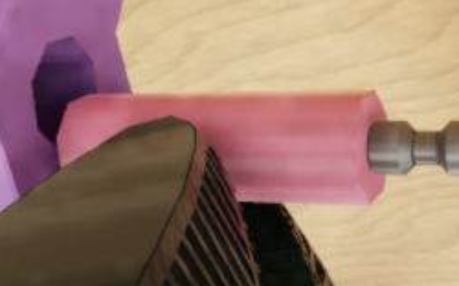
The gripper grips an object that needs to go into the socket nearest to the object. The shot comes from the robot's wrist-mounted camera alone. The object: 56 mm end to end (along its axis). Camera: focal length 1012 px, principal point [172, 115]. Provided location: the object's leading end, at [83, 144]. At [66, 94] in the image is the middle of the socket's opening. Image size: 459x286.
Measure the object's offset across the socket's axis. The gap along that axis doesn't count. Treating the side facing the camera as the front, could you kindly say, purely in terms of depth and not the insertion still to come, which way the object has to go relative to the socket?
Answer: Toward the front
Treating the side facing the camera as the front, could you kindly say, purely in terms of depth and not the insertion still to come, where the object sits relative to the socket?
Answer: Behind it
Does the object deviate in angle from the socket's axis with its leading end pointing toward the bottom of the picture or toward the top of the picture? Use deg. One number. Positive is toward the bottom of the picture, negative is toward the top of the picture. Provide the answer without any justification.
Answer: 1
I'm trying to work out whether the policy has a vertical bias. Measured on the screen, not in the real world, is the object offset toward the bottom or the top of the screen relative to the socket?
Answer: Bottom
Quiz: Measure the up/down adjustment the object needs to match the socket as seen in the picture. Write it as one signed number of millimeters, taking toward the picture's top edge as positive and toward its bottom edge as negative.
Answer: +6 mm
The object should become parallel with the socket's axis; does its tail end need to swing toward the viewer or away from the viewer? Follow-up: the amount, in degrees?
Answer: 0 degrees
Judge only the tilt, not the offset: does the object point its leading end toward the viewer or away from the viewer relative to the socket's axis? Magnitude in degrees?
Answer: 0 degrees
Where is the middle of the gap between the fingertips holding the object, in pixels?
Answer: [191, 124]
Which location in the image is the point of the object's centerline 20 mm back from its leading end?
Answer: [225, 145]
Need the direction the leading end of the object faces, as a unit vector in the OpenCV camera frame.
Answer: [-0.88, 0.00, 0.48]
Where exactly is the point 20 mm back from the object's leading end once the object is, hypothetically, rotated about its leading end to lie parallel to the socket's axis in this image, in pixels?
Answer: [225, 147]
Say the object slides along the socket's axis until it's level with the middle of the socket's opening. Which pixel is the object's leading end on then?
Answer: [72, 144]
